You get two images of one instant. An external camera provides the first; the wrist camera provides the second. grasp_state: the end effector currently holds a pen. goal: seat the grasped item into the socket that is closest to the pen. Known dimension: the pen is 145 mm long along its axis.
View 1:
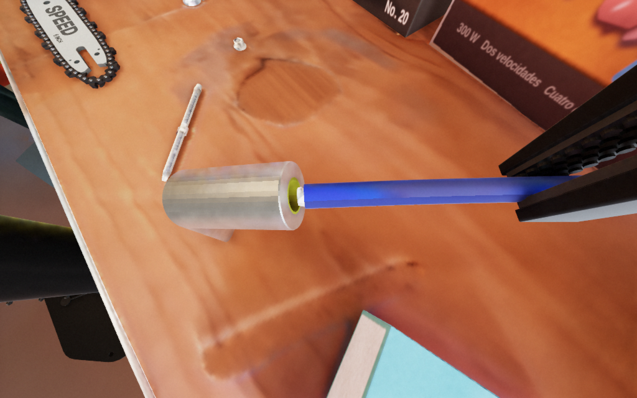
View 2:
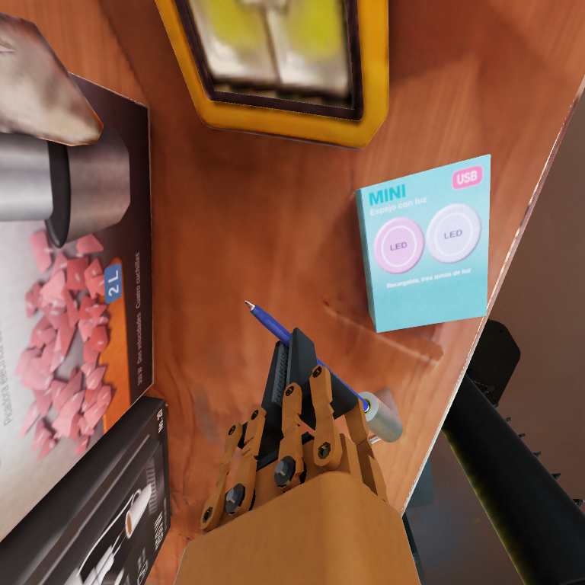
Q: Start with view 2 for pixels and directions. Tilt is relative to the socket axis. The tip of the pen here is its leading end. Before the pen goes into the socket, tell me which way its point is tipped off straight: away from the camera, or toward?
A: Toward

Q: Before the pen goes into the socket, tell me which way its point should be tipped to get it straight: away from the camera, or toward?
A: Away

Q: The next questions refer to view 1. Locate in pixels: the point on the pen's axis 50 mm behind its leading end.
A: (432, 192)

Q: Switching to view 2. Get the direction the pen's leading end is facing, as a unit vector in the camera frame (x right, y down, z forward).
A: [0.70, 0.67, 0.26]

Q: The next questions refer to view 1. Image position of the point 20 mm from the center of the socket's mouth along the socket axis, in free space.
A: (344, 194)

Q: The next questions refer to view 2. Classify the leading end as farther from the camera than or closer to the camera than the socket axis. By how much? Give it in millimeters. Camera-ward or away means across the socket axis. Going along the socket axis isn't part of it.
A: closer, 5.5 mm

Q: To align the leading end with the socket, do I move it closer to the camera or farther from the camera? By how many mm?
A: farther, 5.5 mm

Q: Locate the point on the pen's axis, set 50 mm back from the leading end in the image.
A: (328, 375)

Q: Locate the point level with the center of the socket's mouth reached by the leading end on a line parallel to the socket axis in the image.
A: (367, 409)

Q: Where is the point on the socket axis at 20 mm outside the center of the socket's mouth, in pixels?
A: (352, 396)

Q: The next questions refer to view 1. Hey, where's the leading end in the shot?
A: (297, 196)

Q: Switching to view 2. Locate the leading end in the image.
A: (366, 408)

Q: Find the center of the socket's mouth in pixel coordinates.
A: (363, 406)

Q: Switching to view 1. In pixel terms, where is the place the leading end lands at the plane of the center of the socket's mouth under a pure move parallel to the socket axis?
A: (289, 196)

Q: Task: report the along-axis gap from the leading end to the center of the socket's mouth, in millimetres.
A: 3.4 mm

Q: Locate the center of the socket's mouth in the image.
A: (295, 195)

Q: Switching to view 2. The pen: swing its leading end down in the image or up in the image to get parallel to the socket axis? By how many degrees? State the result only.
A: up, 1°

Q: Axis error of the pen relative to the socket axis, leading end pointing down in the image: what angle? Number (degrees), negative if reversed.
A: 1

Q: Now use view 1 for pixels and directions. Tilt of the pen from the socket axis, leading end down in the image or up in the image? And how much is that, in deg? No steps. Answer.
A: 0°

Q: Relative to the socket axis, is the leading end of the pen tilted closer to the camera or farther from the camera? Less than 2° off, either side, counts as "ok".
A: closer

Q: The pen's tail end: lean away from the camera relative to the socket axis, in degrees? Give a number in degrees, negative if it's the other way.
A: 14
